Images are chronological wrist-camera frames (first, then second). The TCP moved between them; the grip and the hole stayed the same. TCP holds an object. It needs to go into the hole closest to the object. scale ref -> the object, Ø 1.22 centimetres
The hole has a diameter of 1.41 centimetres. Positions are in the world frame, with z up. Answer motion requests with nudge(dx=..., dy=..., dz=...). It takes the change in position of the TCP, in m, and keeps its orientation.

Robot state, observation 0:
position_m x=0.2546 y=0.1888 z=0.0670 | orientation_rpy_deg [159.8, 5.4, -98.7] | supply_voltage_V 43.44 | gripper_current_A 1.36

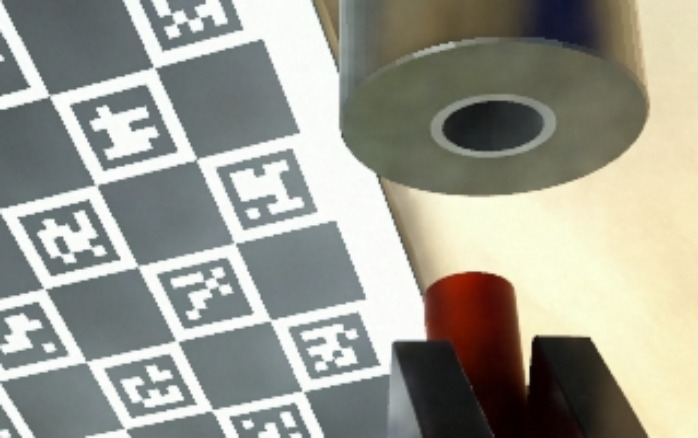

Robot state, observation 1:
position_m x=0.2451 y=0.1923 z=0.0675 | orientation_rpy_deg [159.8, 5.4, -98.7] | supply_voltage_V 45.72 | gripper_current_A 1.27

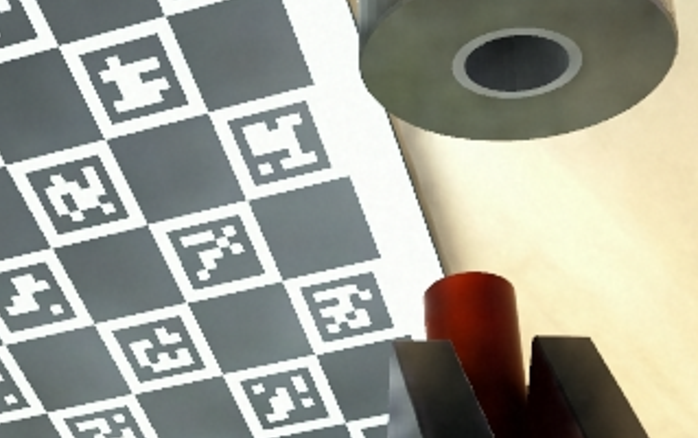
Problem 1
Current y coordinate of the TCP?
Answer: 0.1923

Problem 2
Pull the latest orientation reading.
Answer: [159.8, 5.4, -98.7]
